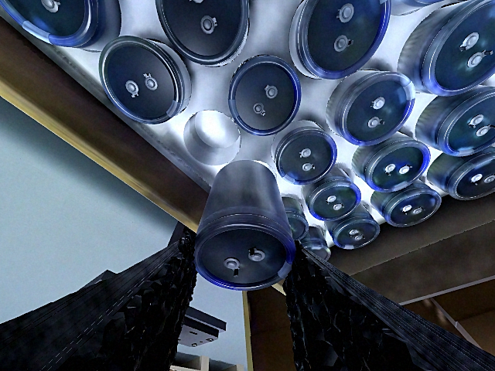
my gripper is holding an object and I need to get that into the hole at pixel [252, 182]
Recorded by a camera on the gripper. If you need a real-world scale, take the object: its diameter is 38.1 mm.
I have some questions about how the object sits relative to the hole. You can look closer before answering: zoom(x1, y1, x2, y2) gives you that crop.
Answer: zoom(170, 40, 420, 290)
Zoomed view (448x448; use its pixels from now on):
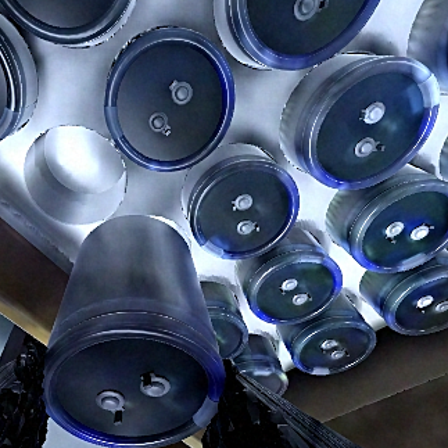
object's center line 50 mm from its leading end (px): (132, 398)

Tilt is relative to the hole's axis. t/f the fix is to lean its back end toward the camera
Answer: false

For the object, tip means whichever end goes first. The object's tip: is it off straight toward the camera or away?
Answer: Away, by 4°.

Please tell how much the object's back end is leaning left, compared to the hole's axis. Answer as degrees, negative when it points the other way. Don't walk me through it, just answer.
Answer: 0
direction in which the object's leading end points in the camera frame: [0.00, -0.51, 0.86]
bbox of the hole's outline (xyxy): [104, 216, 192, 290]
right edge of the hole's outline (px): (192, 254)
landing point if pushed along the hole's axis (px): (134, 221)

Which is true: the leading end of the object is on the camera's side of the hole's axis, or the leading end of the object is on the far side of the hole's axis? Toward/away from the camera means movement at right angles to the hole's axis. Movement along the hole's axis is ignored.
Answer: camera's side

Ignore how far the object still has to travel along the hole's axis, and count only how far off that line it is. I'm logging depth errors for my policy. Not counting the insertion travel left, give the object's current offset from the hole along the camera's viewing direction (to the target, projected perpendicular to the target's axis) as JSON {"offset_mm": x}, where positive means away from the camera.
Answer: {"offset_mm": -17.7}
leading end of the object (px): (134, 267)
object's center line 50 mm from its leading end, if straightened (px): (135, 408)
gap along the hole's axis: 33.4 mm
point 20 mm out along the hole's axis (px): (150, 283)
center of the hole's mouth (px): (148, 256)

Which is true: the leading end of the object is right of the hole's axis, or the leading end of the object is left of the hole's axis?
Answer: left
